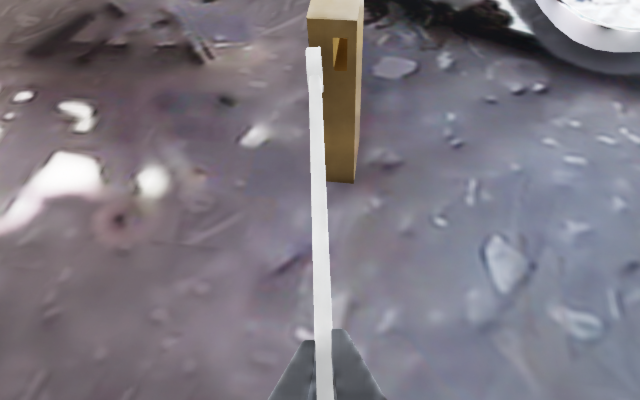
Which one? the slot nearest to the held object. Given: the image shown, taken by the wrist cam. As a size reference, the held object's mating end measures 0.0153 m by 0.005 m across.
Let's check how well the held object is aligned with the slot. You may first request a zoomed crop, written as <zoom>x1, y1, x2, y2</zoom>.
<zoom>220, 0, 430, 210</zoom>
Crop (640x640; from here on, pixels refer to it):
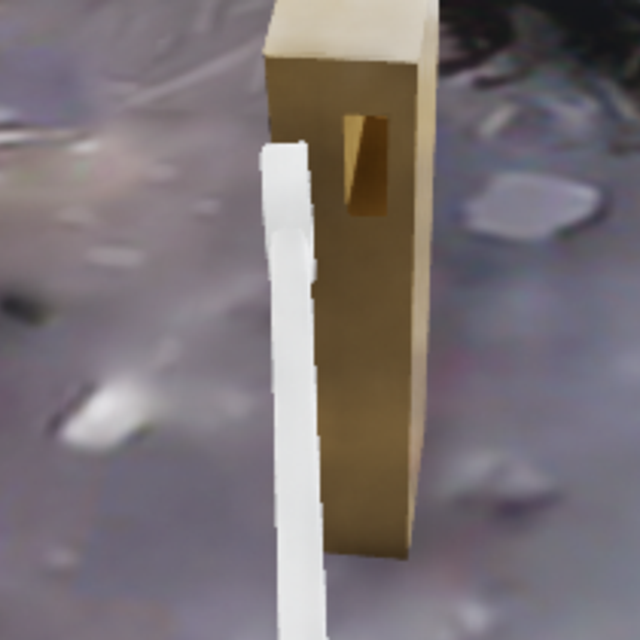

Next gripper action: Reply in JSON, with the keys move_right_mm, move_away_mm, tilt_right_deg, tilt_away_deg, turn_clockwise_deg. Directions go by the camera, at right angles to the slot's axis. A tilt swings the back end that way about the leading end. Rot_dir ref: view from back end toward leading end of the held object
{"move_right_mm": 9.5, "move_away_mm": 10.4, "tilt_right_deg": -10, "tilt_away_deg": 2, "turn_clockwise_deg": 1}

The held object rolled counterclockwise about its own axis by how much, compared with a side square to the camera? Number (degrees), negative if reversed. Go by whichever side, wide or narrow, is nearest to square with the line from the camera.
+2

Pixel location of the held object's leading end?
(287, 170)

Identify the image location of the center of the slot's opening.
(366, 167)

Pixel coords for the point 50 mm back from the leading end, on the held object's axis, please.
(298, 505)

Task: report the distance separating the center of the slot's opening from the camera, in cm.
19.3 cm

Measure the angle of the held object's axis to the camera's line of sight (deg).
39 degrees

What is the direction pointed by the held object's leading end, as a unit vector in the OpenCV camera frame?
[-0.03, -0.83, 0.56]

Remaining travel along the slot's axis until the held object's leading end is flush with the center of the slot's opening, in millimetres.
16 mm

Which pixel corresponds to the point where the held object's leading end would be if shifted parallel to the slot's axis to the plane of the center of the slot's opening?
(306, 84)

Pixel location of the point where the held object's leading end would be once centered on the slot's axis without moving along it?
(351, 254)

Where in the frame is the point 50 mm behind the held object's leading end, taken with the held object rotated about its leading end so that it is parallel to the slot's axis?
(212, 503)
